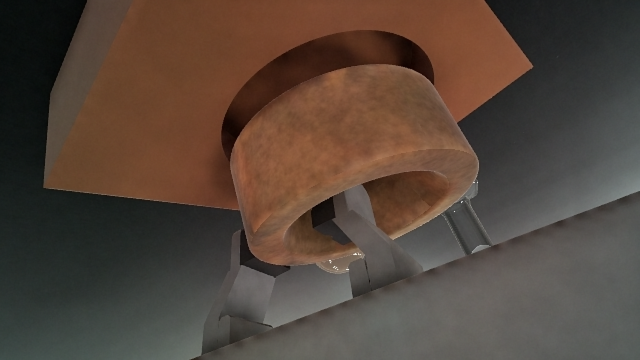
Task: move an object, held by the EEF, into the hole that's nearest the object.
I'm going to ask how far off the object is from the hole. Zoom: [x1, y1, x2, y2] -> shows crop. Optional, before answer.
[160, 0, 510, 350]
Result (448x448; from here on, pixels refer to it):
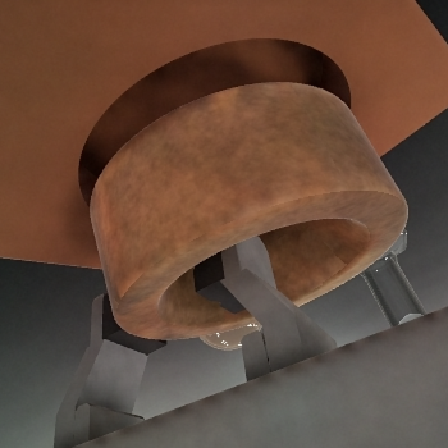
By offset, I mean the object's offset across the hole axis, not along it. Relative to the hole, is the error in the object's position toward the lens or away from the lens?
Away from the lens
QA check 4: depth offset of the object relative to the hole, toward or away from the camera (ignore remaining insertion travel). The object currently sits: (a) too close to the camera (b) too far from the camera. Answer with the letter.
b
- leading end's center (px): (225, 185)
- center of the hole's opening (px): (220, 160)
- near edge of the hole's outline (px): (177, 58)
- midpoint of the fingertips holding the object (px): (175, 265)
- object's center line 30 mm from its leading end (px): (262, 277)
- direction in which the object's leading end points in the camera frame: [-0.30, -0.84, 0.45]
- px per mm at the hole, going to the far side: 2.1
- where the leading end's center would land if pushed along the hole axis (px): (219, 170)
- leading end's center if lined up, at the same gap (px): (226, 175)
